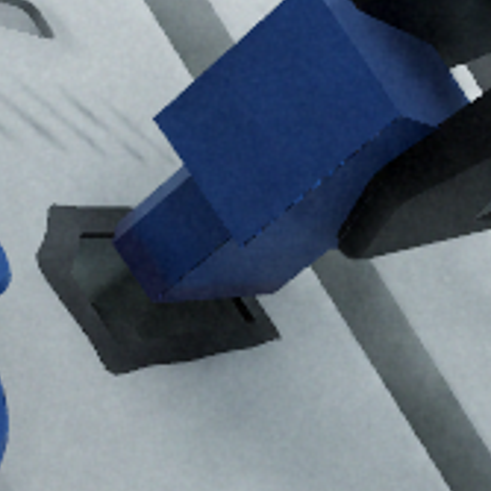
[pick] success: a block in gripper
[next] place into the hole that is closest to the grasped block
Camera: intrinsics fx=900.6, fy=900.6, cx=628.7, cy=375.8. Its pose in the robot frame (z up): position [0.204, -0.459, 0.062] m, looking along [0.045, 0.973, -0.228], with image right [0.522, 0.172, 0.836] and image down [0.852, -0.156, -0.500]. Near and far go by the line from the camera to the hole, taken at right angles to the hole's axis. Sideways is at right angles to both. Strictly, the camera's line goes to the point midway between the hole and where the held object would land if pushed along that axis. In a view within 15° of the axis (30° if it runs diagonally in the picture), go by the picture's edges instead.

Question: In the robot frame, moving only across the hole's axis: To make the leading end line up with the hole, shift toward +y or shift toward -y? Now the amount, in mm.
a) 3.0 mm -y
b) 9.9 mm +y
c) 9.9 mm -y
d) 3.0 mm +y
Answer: a

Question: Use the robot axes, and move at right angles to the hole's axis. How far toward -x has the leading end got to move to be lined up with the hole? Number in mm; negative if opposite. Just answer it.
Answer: -0.9

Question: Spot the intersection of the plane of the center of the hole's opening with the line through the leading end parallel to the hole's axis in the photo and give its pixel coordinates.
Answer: [180, 272]

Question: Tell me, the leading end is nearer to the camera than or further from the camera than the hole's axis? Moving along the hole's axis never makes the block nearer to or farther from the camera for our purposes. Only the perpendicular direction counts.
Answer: further

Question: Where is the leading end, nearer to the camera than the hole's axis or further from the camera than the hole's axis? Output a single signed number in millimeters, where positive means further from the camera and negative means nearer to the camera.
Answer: 3.1

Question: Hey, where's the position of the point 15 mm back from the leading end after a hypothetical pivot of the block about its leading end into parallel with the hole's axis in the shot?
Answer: [322, 168]

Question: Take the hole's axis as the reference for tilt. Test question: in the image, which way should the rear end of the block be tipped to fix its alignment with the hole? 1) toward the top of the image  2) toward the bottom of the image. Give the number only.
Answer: 2

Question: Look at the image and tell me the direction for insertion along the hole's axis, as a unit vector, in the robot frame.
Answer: [0.00, 0.00, -1.00]

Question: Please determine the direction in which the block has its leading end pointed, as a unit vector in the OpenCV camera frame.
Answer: [-0.80, 0.54, 0.24]

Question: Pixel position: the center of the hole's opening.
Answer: [163, 282]

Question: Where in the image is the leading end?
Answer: [194, 262]

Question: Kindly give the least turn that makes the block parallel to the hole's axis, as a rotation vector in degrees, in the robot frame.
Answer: [-1, 3, 0]

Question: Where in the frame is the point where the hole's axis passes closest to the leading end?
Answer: [177, 271]

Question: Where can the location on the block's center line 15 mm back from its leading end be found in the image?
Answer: [316, 160]

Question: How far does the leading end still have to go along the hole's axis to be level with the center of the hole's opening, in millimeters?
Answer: 1.7 mm

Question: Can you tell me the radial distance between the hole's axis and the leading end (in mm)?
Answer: 3.1
